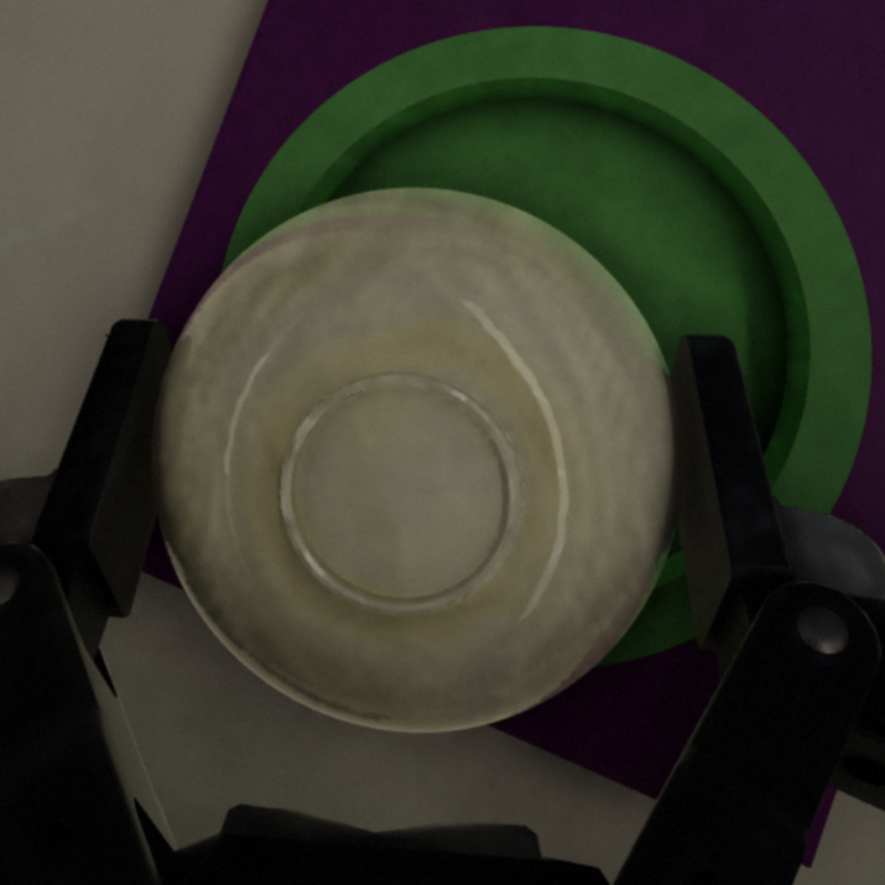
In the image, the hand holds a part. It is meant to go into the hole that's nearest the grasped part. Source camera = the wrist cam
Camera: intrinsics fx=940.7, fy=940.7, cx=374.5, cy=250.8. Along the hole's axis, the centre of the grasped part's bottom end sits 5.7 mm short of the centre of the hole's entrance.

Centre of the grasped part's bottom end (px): [414, 444]
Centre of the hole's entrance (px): [525, 337]
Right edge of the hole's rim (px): [810, 336]
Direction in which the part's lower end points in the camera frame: [0.09, 0.06, 0.99]
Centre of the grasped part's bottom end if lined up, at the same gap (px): [526, 337]
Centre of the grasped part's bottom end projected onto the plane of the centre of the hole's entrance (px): [418, 441]

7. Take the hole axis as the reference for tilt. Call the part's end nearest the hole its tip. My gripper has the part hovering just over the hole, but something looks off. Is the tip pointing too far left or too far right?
Too far left.

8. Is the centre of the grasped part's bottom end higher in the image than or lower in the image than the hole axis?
Lower

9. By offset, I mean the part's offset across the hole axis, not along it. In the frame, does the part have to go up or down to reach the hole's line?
It has to go up in the frame.

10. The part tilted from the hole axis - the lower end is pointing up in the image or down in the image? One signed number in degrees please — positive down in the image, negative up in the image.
-2

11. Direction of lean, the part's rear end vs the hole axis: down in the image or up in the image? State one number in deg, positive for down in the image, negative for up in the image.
2
